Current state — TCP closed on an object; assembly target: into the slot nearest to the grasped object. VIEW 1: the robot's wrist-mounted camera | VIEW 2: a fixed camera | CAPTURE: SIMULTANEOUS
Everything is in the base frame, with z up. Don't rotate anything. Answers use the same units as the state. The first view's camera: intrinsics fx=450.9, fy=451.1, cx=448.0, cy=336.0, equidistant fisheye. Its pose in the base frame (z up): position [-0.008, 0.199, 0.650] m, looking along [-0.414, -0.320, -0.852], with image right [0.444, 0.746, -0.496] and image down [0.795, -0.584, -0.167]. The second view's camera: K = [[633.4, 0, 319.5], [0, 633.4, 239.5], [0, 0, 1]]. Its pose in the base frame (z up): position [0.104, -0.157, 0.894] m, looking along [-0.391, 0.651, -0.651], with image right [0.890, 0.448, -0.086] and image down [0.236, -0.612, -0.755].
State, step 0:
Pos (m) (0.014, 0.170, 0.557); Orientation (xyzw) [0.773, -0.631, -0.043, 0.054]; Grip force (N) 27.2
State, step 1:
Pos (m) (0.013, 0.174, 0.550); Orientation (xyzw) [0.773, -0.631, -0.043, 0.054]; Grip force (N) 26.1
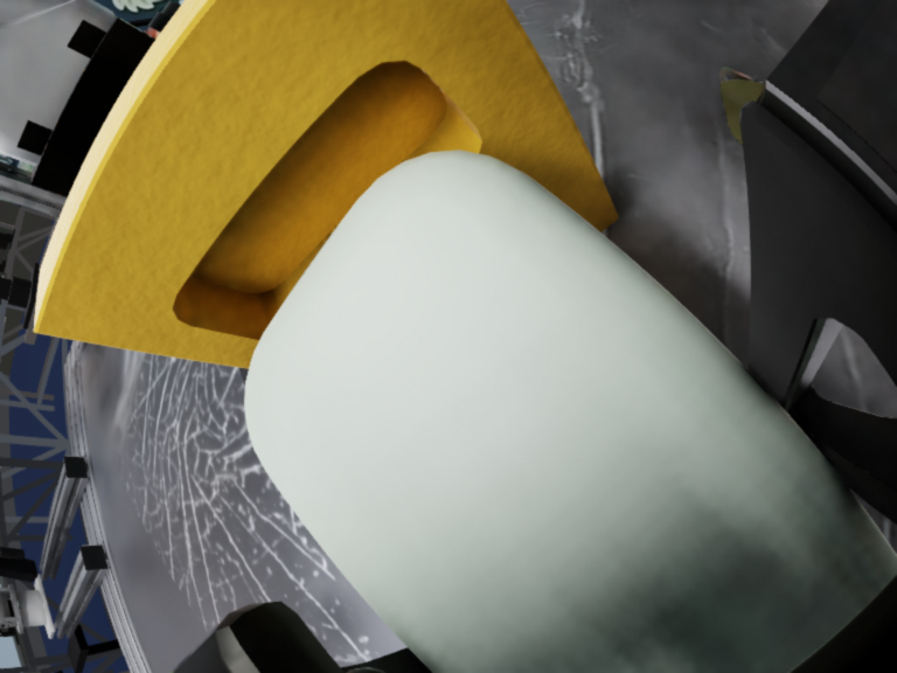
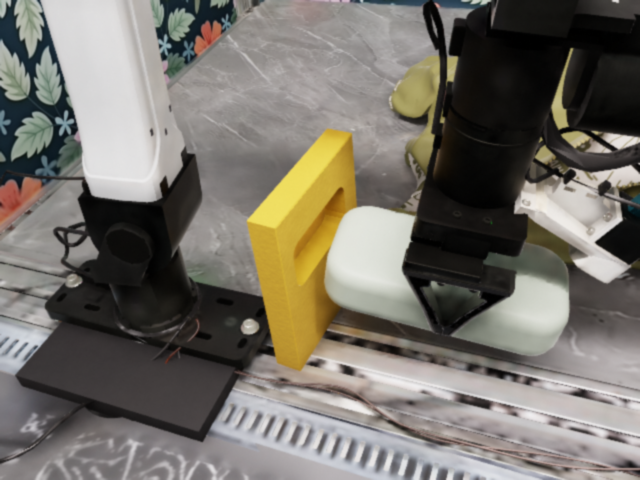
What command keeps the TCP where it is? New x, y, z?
(0.013, 0.174, 0.550)
